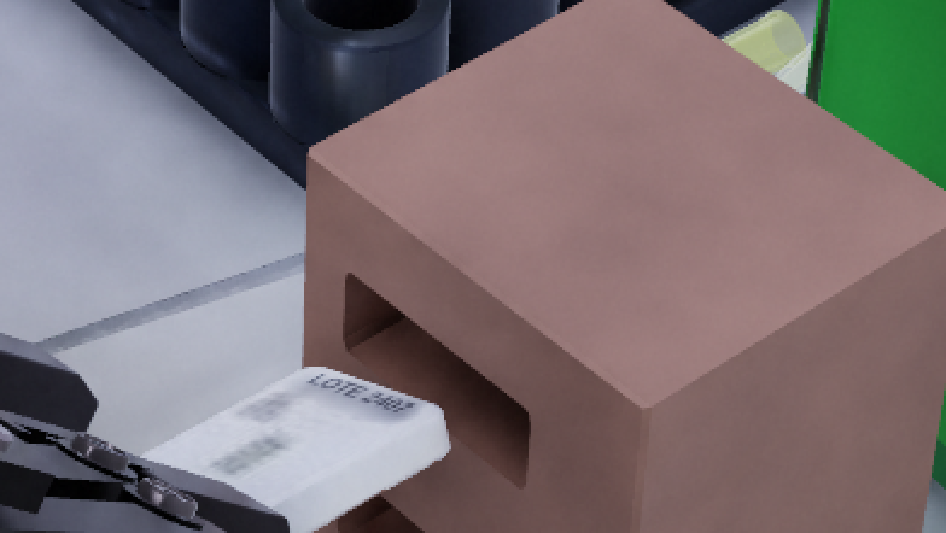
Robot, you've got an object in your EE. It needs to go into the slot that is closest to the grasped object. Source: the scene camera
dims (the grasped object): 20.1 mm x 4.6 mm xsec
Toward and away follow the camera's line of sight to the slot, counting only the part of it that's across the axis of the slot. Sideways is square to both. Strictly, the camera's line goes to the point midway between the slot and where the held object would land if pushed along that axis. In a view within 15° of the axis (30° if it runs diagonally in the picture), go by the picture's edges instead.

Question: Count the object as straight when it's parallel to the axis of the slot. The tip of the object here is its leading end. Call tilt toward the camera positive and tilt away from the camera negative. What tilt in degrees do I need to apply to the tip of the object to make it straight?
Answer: +1.7°
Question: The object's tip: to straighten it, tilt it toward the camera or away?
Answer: Toward, by 1.7°.
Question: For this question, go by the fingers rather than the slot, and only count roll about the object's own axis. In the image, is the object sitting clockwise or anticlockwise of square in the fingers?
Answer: anticlockwise
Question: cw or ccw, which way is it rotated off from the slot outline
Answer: ccw
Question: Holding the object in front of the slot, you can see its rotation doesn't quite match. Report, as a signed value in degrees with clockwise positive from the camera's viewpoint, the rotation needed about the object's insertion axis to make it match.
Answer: +21.8 degrees
